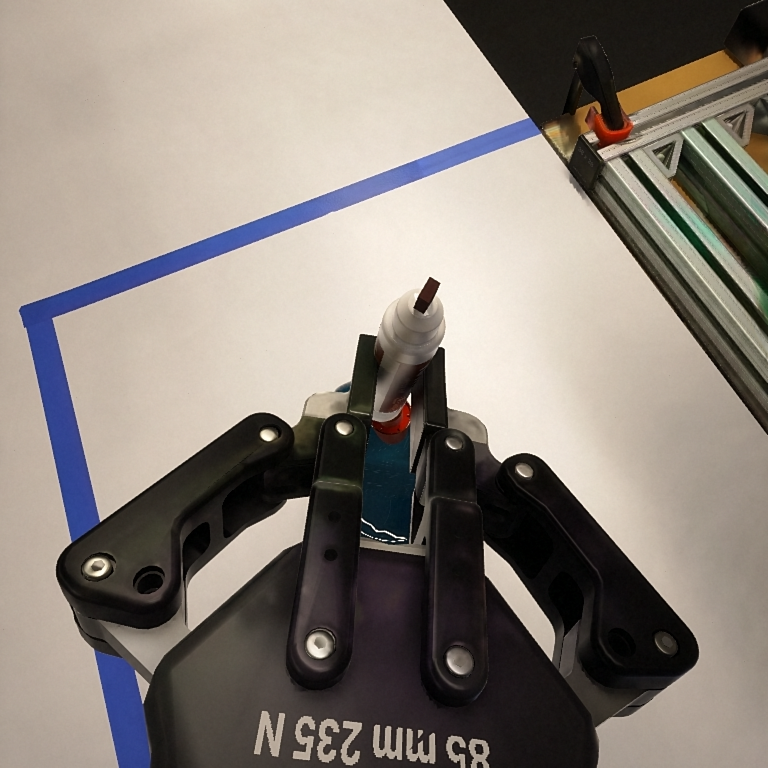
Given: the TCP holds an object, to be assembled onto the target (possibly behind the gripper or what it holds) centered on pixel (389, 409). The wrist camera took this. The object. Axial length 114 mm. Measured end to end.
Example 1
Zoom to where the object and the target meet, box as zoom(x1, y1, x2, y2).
zoom(340, 330, 440, 430)
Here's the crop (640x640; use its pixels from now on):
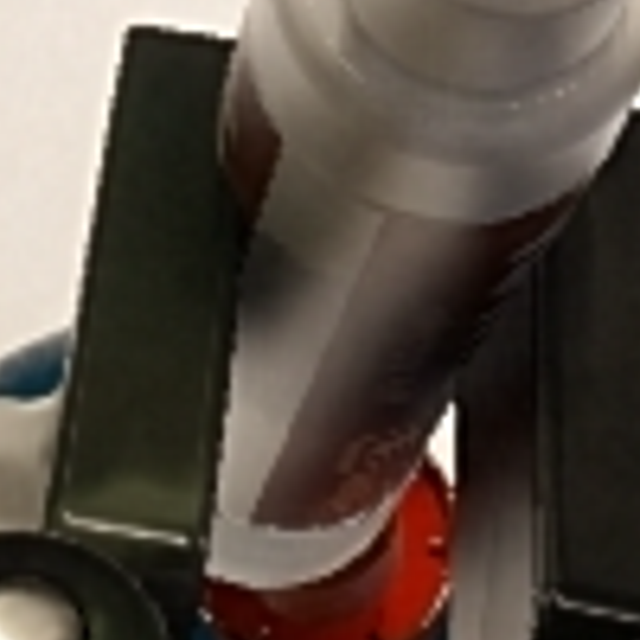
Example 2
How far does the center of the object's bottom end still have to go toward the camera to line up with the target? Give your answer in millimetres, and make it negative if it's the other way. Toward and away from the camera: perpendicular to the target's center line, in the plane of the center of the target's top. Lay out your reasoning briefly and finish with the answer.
Lower end at (264, 452), target at (317, 507)
Gap along the axis ≈ 2.1 mm
Pushed straight on, it lands at (266, 463)
Its miss has a component of 51.0 px away from the camera
Scale that way ≈ 14.3 px/mm
Offset = 51.0 / 14.3 = 3.6 mm
Answer: 3.6
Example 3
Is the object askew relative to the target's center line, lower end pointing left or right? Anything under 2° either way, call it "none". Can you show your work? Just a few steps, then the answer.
Lower end at (264, 452)
50 mm back along its center line: (358, 235)
If it were straight, that would be at (213, 117)
The difference has a component of 127.6 px right
At about 19.06 px/mm, that's 127.6 / 19.06 = 6.7 mm
Its upper end leans asin(6.7 / 50) = 8° that way, so its lower end points left
Answer: left
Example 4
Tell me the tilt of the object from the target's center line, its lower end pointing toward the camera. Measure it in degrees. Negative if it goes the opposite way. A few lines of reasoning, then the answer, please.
Lower end at (264, 452)
50 mm back along its center line: (358, 235)
If it were straight, that would be at (213, 117)
The difference has a component of 128.7 px toward the camera
At about 17.28 px/mm, that's 128.7 / 17.28 = 7.4 mm
Its upper end leans asin(7.4 / 50) = 9° that way, so its lower end points away from the camera
Answer: -9
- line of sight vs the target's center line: 20°
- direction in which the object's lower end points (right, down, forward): [-0.10, 0.25, 0.96]
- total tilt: 12°
